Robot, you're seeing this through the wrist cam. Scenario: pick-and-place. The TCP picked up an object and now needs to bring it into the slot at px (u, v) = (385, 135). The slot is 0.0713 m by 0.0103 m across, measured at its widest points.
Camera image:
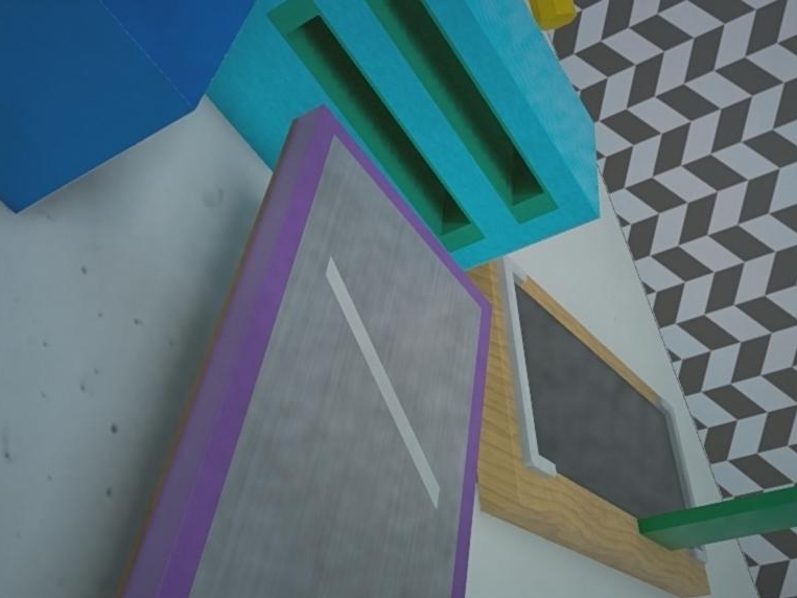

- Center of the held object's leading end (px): [401, 220]
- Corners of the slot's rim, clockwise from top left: [285, 34], [318, 14], [471, 223], [440, 236]
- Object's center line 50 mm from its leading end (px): [365, 392]
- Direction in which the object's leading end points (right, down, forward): [0.14, -0.73, 0.67]
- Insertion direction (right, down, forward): [0.12, -0.70, 0.71]
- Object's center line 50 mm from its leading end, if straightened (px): [369, 383]
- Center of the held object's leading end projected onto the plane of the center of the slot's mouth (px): [416, 142]
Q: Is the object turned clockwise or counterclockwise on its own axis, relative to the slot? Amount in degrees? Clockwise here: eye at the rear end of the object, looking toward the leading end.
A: Counterclockwise, 1°
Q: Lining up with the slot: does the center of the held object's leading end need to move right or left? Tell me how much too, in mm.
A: Left, 8 mm
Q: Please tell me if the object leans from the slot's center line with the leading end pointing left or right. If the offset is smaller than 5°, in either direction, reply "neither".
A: neither
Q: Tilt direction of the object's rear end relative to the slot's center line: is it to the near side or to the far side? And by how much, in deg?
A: Far side, 3°
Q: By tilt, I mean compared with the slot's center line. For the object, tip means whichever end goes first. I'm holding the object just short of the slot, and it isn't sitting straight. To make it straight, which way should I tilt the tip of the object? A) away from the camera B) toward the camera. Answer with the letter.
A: A
